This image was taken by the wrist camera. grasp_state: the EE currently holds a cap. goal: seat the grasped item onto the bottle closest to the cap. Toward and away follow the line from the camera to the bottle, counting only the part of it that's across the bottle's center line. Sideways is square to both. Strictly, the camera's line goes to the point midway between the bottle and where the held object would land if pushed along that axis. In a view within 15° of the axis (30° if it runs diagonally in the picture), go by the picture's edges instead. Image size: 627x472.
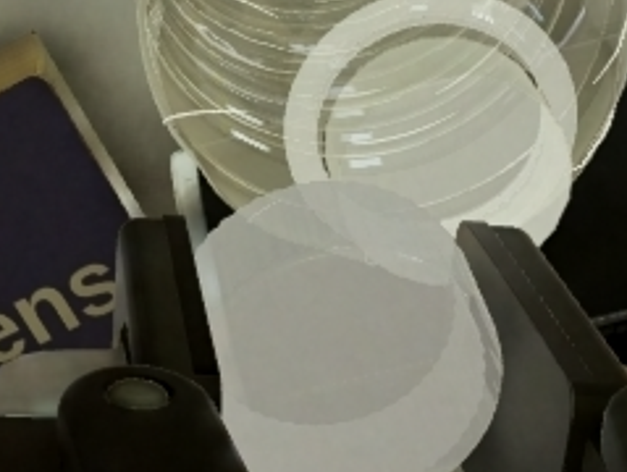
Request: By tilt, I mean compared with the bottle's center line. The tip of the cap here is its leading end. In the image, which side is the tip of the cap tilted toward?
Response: Left
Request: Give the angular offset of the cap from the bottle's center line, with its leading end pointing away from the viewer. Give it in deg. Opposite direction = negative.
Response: -1
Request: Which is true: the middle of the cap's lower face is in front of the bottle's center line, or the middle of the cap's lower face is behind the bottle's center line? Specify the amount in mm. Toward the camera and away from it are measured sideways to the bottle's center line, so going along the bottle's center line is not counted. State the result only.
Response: behind, 2.4 mm
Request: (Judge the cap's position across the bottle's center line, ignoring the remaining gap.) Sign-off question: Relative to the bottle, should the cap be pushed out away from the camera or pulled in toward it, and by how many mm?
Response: In toward the camera, 2.4 mm
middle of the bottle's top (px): [454, 183]
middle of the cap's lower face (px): [323, 314]
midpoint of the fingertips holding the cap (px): [308, 310]
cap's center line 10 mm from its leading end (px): [339, 368]
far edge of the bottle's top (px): [485, 281]
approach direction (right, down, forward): [0.03, -0.39, 0.92]
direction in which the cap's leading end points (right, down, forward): [0.00, -0.40, 0.92]
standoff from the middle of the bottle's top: 13.6 mm
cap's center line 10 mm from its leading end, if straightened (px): [336, 367]
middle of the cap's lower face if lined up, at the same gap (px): [481, 243]
